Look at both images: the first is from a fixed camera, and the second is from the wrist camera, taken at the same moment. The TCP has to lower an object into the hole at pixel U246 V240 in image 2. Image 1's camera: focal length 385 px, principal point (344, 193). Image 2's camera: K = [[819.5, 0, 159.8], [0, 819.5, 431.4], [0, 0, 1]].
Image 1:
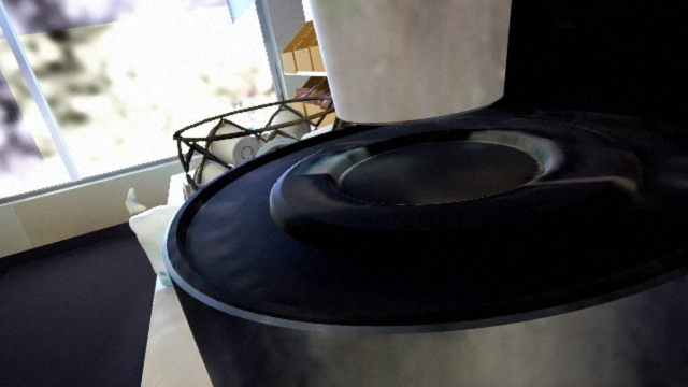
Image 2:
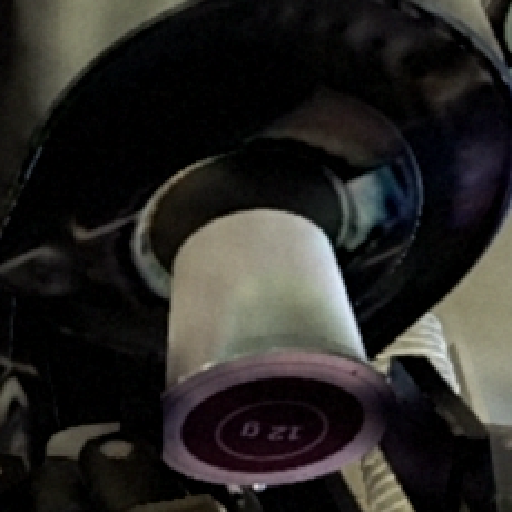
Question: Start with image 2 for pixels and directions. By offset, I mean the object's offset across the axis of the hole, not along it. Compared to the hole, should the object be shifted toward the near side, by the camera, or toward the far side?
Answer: Toward the far side, 5.8 mm.
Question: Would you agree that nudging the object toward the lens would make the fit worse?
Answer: Yes
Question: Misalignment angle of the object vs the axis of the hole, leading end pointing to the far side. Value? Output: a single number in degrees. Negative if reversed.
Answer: 0
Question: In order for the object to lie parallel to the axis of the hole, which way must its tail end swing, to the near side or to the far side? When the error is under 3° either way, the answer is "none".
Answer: none
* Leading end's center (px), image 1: (416, 106)
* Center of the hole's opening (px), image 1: (432, 157)
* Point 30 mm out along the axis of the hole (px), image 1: (420, 30)
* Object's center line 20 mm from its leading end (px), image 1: (408, 10)
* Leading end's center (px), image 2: (251, 267)
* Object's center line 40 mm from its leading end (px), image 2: (269, 411)
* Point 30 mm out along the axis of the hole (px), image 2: (259, 335)
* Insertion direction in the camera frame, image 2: [-0.04, -0.85, 0.53]
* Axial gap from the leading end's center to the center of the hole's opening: 1.44 cm
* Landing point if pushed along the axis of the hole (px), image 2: (245, 223)
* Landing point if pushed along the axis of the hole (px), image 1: (422, 165)
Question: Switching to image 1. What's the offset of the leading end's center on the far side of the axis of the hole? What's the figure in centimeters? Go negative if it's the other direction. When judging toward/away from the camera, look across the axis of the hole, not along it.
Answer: -0.52
